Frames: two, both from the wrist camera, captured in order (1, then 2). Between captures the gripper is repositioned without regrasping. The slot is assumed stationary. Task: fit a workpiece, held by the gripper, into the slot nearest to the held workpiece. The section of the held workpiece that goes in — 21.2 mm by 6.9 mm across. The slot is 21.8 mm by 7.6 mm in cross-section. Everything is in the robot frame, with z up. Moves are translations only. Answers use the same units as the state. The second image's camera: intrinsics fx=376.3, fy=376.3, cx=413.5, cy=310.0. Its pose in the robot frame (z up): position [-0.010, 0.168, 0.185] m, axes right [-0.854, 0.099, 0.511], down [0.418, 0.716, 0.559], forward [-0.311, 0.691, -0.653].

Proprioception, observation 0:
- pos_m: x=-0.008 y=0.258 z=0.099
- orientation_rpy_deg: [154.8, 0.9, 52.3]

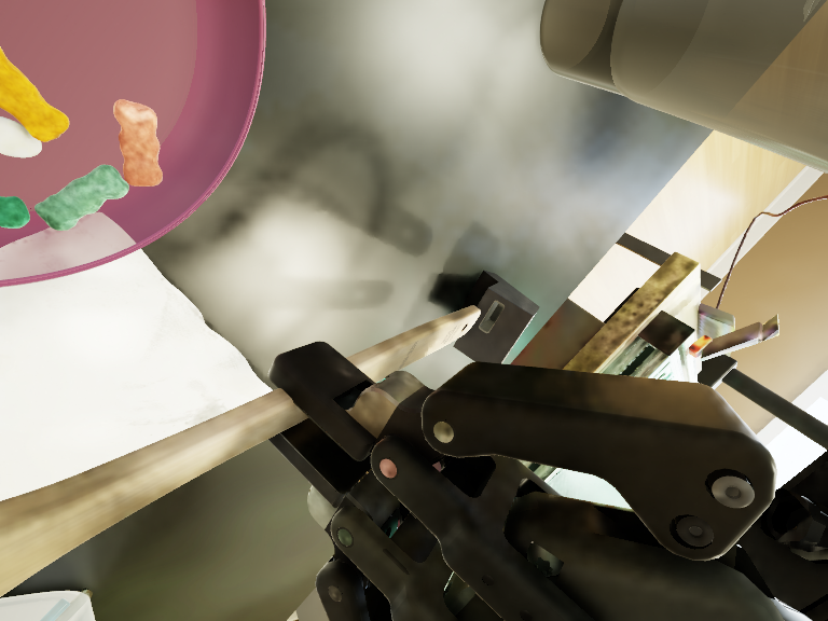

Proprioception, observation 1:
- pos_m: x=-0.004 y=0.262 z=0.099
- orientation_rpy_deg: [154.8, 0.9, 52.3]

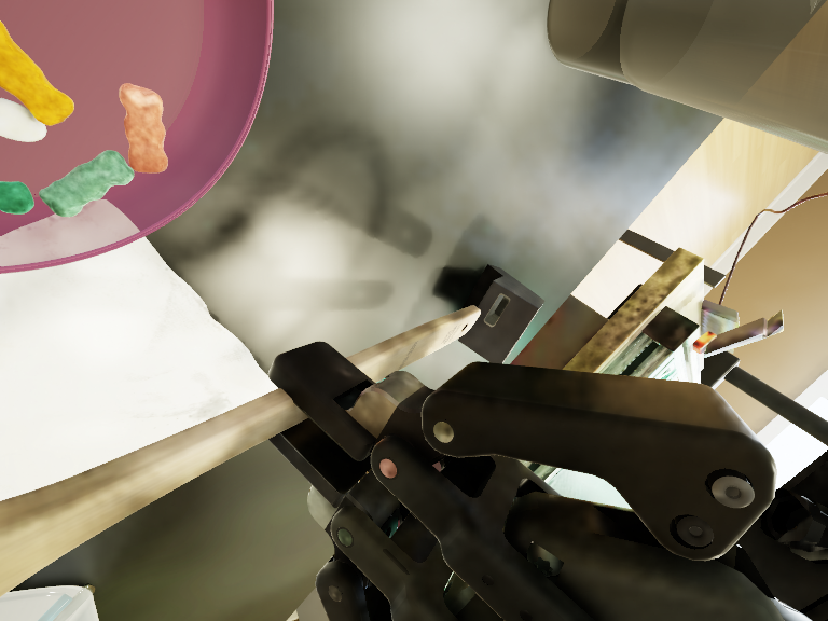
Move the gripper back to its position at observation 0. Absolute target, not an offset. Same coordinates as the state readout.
x=-0.008 y=0.258 z=0.099

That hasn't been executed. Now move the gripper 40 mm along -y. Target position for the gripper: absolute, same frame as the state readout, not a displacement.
x=-0.004 y=0.222 z=0.099
